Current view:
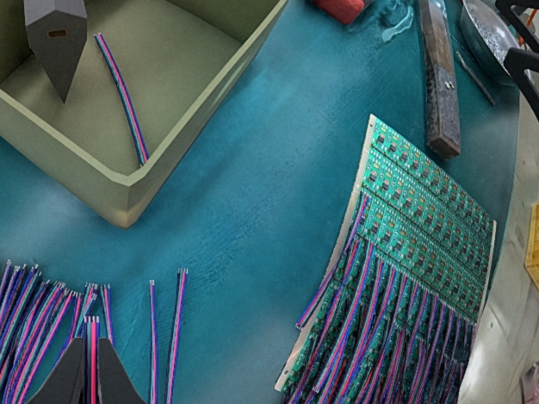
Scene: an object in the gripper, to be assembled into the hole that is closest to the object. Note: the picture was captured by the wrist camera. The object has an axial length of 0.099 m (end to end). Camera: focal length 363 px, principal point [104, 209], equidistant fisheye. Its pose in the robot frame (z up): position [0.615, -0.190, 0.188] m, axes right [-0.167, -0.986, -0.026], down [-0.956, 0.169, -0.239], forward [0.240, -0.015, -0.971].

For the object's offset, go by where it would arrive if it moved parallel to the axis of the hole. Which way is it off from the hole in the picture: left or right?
Left
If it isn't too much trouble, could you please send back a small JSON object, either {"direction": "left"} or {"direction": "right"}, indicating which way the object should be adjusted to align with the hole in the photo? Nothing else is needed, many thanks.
{"direction": "right"}
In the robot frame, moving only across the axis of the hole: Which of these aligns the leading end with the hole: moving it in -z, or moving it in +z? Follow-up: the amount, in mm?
-z, 6.4 mm
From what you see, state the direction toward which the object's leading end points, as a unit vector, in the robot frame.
[0.96, -0.18, -0.20]
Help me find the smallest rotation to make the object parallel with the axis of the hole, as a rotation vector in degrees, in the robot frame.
[0, -12, 11]
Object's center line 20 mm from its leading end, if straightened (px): [102, 376]
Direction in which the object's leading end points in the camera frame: [0.02, -0.90, 0.43]
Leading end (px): [91, 316]
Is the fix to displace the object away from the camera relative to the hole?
Yes
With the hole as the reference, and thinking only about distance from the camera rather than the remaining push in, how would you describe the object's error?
Closer to the camera than the target
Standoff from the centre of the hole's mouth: 117.9 mm
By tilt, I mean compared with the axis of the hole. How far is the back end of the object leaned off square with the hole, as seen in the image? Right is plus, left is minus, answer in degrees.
-11°
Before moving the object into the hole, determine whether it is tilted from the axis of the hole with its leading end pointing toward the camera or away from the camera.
Away
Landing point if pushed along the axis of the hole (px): [48, 25]
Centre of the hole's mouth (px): [57, 33]
